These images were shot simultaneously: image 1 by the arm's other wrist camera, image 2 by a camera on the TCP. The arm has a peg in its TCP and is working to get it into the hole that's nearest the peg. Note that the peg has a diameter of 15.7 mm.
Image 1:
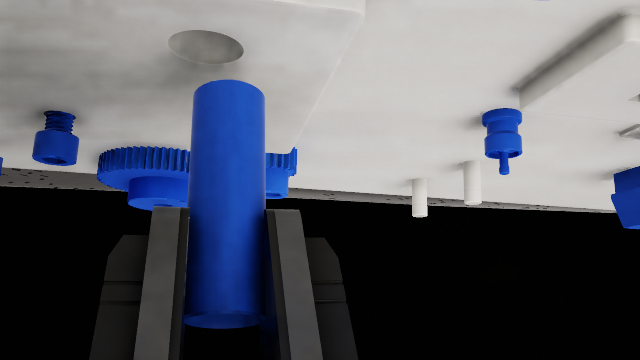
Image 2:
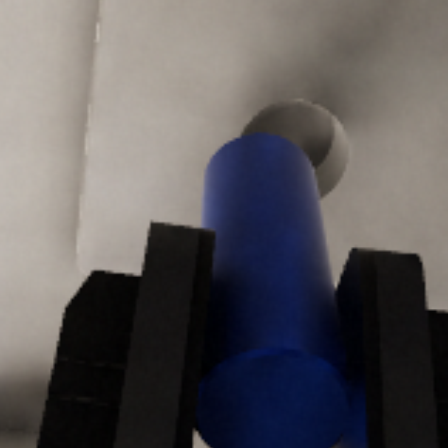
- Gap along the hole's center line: 11.9 mm
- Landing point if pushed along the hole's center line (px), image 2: (253, 160)
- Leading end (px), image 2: (259, 182)
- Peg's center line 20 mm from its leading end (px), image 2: (263, 257)
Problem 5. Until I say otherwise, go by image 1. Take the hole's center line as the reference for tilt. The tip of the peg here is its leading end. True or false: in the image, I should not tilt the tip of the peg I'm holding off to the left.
True
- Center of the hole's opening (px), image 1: (205, 48)
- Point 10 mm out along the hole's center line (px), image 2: (301, 172)
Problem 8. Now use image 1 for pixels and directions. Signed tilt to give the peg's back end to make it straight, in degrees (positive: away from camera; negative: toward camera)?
+11°
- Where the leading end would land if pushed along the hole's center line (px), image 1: (232, 48)
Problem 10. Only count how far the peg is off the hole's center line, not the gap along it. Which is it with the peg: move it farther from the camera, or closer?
Move it farther from the camera, 1.7 mm.
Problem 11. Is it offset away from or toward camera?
Toward
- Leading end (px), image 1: (229, 97)
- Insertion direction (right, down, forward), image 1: [0.03, -0.97, 0.24]
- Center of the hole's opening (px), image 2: (293, 154)
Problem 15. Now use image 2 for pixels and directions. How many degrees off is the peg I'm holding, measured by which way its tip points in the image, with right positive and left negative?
7°
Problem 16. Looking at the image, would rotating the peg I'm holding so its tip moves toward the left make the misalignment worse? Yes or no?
No
